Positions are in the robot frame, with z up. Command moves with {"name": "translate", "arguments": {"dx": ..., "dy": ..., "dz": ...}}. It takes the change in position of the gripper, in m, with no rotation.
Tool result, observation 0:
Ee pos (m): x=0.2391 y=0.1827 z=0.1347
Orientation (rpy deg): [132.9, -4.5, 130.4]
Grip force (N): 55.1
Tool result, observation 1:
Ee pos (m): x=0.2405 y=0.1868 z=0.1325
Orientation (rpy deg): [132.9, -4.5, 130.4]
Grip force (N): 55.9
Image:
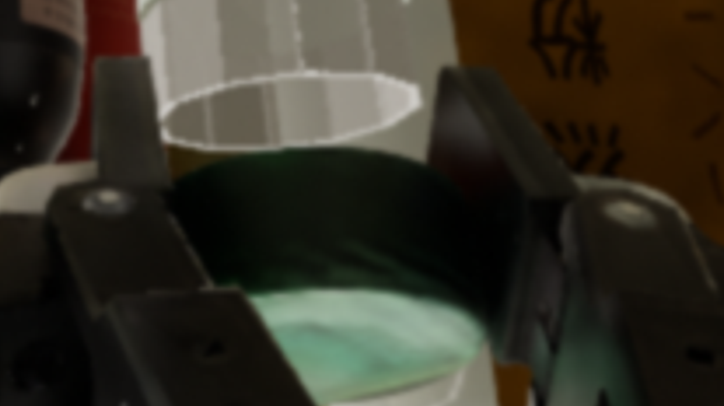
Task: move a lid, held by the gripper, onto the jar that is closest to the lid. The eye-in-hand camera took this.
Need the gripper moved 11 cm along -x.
{"name": "translate", "arguments": {"dx": -0.1100, "dy": 0.0000, "dz": 0.0000}}
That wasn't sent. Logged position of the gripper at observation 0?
x=0.2391 y=0.1827 z=0.1347
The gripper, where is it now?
x=0.2405 y=0.1868 z=0.1325
